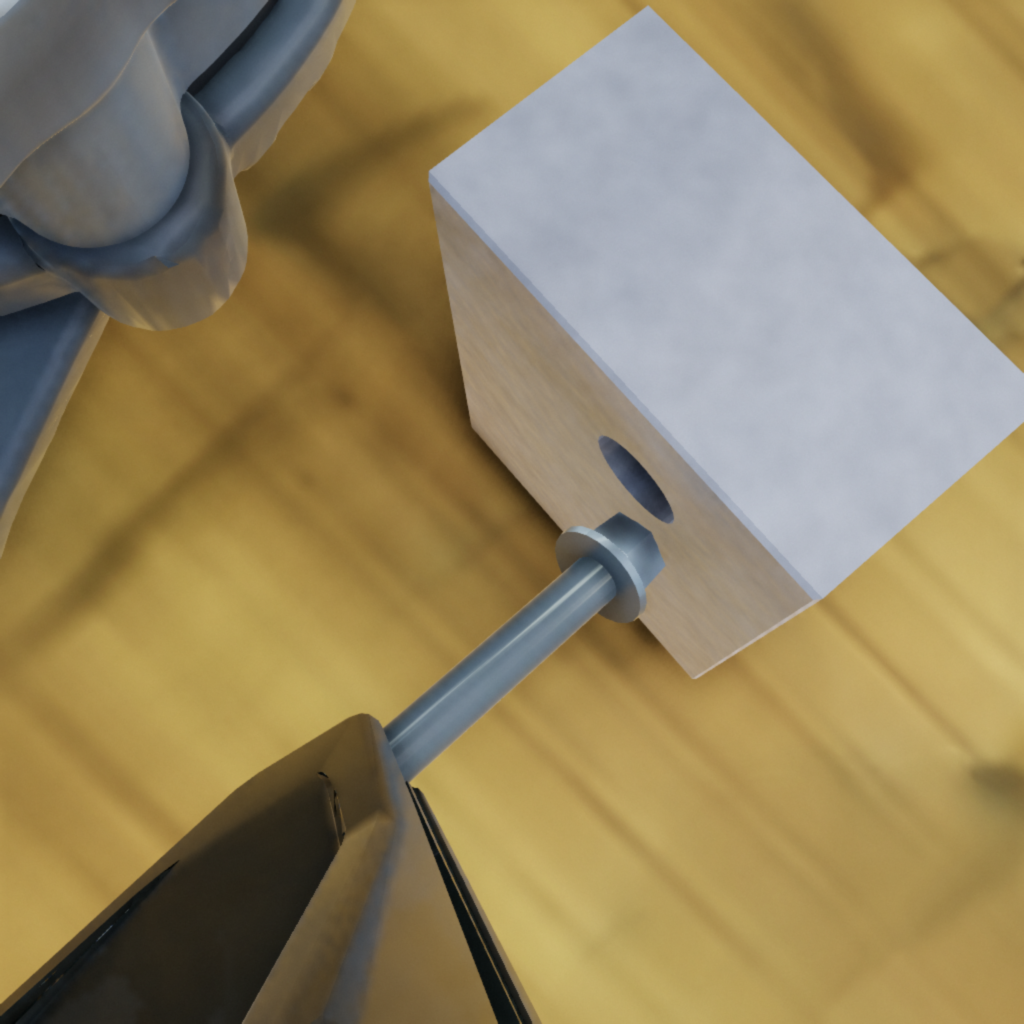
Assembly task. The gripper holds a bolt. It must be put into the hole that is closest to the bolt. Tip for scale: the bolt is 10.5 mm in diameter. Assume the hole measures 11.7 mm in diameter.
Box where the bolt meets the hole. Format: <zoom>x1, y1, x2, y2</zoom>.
<zoom>330, 270, 870, 810</zoom>
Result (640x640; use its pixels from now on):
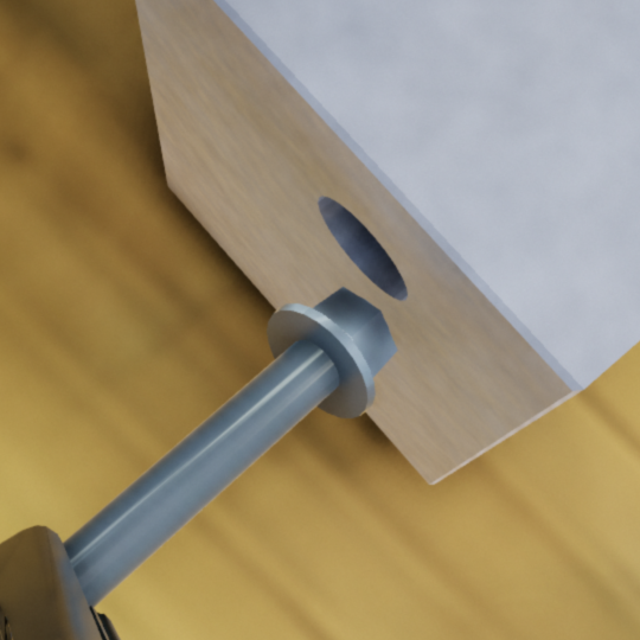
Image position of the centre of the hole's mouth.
(362, 248)
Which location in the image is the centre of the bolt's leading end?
(364, 321)
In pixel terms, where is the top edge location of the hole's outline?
(318, 197)
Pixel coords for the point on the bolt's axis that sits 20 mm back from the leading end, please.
(190, 475)
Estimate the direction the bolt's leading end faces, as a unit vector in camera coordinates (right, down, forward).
[0.69, -0.55, 0.47]
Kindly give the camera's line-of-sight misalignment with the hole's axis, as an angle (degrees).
76 deg
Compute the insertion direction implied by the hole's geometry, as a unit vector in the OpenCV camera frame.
[0.77, -0.63, 0.14]
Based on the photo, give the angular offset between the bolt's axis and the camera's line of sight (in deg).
58 deg
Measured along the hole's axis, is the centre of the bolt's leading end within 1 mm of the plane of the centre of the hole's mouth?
no
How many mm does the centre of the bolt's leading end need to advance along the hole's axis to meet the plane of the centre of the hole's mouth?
5.9 mm
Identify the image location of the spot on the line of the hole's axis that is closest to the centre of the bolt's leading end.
(311, 290)
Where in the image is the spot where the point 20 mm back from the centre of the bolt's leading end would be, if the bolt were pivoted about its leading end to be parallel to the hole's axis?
(173, 483)
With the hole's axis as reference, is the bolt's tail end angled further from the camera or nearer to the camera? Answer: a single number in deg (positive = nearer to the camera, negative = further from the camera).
20
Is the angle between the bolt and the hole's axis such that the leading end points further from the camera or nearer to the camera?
further
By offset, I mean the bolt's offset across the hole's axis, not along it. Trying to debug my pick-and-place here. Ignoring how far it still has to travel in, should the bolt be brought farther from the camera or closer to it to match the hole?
Farther
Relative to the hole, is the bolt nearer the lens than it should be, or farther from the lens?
Nearer
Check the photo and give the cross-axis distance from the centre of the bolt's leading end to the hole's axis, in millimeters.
10.1 mm
